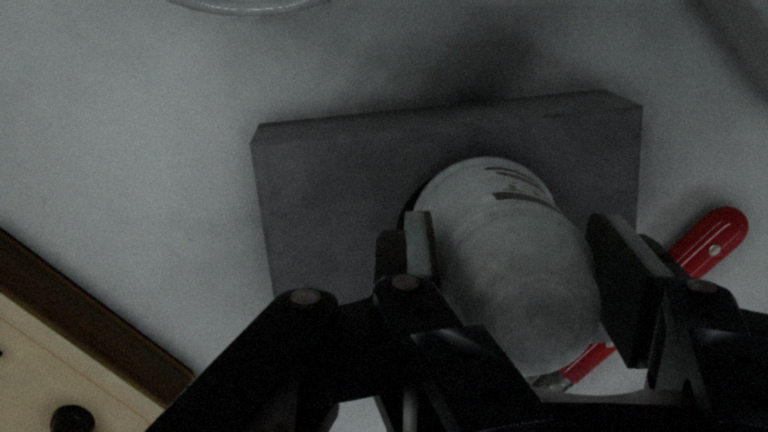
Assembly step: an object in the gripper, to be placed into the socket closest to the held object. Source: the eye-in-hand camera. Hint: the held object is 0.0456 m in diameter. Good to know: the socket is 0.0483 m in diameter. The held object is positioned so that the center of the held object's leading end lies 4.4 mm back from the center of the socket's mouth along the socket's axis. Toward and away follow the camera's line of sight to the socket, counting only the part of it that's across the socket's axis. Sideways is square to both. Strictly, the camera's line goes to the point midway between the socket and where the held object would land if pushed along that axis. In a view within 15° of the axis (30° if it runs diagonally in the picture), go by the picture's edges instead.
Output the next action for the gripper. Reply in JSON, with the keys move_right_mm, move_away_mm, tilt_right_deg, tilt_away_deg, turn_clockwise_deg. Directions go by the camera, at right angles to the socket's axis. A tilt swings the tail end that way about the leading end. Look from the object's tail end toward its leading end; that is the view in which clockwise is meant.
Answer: {"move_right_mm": -4.8, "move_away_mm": 2.7, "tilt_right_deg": 0, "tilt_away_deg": 7, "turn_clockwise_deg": 0}
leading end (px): (483, 229)
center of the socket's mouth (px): (470, 237)
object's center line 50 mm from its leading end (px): (517, 286)
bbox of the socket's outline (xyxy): [395, 165, 545, 305]
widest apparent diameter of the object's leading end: 148 px
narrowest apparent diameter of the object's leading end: 140 px
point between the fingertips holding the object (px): (505, 245)
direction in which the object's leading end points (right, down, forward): [-0.01, -0.25, 0.97]
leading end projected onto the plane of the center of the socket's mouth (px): (480, 223)
